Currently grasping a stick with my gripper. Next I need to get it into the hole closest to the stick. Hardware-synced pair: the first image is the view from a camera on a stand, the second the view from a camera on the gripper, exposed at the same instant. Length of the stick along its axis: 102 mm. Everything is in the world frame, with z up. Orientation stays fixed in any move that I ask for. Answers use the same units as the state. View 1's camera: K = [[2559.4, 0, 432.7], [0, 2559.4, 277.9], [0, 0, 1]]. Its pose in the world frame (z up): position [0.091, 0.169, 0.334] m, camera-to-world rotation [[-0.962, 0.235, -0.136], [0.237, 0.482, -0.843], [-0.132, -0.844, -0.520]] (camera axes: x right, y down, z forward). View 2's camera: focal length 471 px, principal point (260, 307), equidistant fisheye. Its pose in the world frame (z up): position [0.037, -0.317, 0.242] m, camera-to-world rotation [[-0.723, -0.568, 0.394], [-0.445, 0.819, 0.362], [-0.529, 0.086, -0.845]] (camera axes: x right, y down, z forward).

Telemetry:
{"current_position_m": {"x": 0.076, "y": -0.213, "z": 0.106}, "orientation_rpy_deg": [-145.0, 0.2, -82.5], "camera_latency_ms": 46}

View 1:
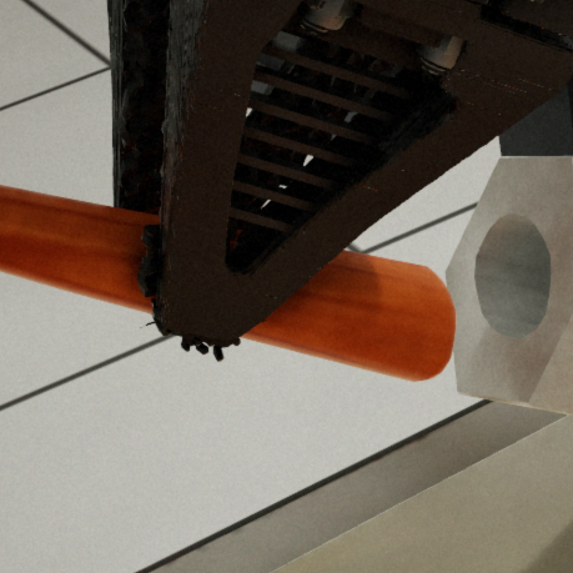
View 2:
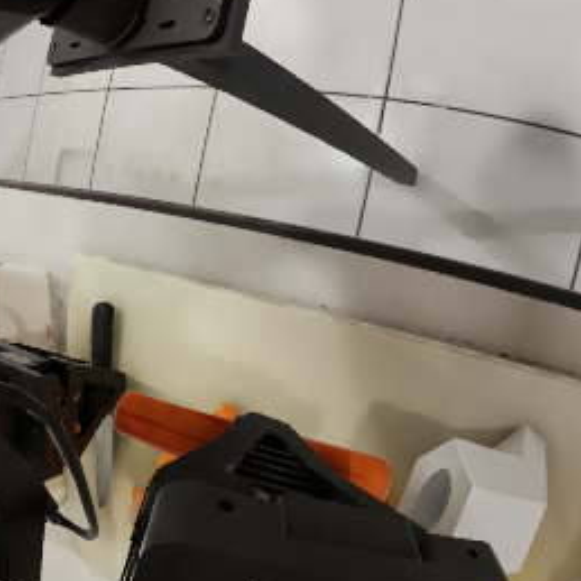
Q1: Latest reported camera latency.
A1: 46 ms

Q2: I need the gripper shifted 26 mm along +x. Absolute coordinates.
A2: {"x": 0.102, "y": -0.213, "z": 0.106}

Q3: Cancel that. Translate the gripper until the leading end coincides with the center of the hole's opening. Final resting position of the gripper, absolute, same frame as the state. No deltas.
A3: {"x": 0.058, "y": -0.223, "z": 0.106}
